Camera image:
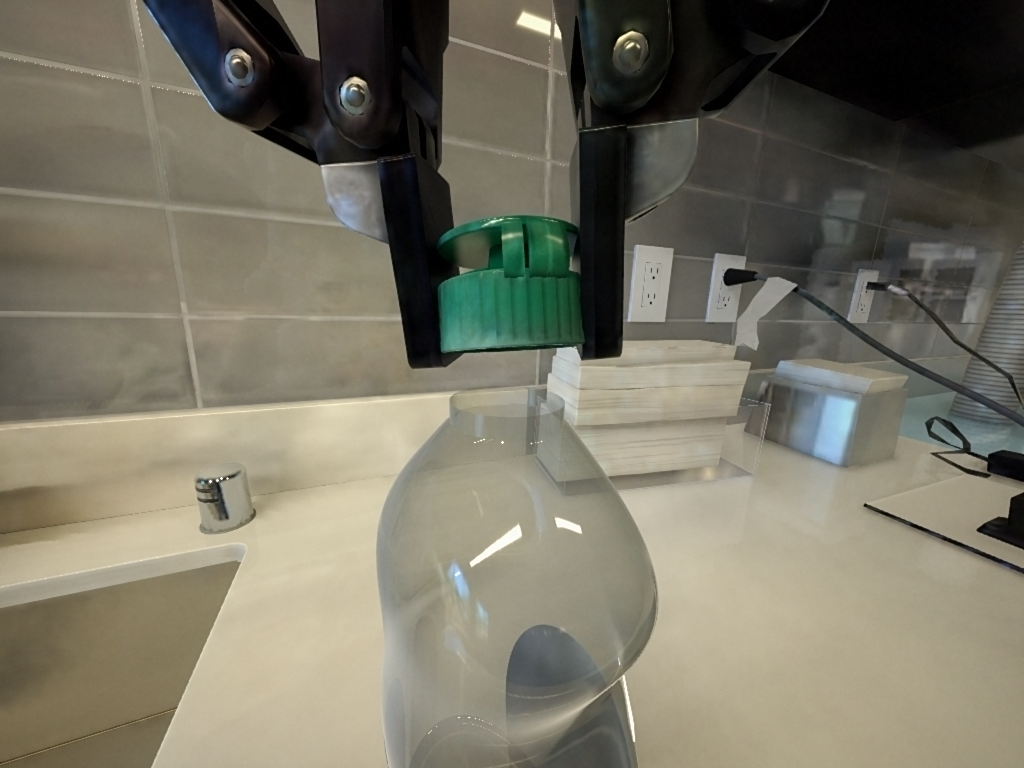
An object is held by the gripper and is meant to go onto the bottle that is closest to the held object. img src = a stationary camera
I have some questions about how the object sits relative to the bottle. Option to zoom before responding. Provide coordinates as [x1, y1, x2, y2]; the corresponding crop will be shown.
[270, 160, 650, 540]
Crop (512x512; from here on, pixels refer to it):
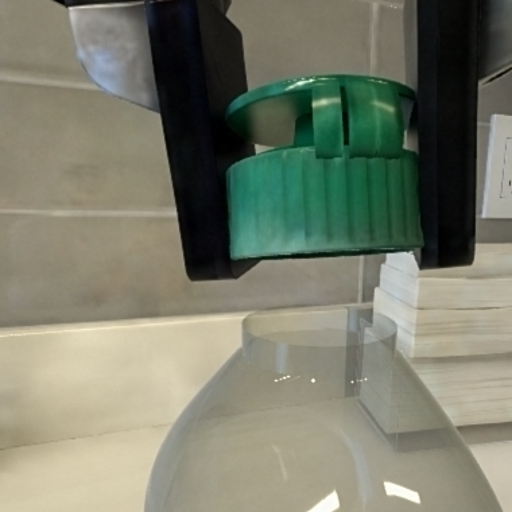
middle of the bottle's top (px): (319,349)
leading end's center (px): (331,254)
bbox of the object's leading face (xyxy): [229, 247, 433, 260]
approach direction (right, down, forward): [-0.03, 0.97, 0.23]
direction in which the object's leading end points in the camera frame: [0.06, 1.00, 0.06]
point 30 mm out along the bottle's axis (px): (324,142)
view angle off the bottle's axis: 71 degrees
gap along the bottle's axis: 14.3 mm
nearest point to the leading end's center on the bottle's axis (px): (321,256)
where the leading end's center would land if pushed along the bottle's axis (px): (328,346)
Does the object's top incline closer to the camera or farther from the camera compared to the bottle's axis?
farther
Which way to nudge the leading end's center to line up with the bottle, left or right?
left
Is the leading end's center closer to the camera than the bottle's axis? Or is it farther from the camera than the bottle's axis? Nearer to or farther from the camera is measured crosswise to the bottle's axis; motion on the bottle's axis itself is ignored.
farther
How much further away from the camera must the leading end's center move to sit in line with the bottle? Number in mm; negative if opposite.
-1.5
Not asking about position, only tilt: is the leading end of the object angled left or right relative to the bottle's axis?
right
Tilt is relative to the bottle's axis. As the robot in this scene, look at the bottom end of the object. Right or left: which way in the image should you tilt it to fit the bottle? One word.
left
